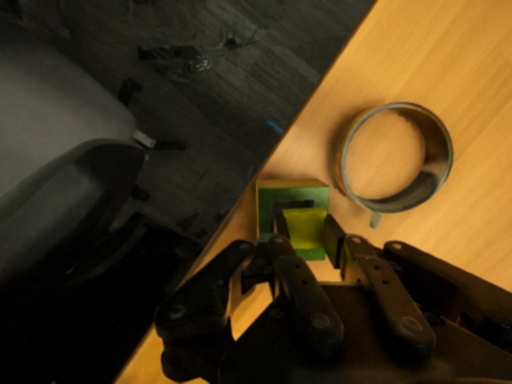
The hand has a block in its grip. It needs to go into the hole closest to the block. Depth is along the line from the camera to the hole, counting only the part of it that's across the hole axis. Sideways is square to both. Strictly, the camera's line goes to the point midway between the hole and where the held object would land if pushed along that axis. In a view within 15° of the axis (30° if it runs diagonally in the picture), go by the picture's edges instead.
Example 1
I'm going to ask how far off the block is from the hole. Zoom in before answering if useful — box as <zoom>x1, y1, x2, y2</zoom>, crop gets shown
<zoom>230, 180, 330, 280</zoom>
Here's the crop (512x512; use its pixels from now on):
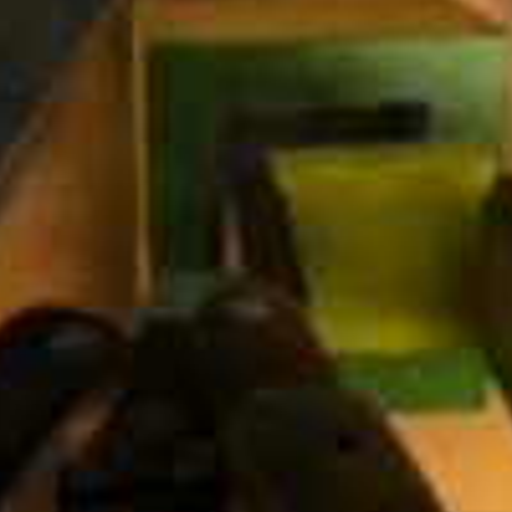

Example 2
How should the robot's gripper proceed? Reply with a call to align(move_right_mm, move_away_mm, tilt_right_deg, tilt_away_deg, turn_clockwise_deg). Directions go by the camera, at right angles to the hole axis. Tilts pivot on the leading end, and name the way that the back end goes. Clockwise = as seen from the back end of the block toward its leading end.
align(-3.6, -5.4, 0, 5, 0)
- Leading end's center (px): (359, 228)
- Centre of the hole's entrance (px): (315, 199)
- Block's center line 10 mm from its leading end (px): (372, 250)
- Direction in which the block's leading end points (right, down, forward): [0.02, -0.16, 0.99]
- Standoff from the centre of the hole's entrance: 4.4 mm
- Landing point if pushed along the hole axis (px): (353, 217)
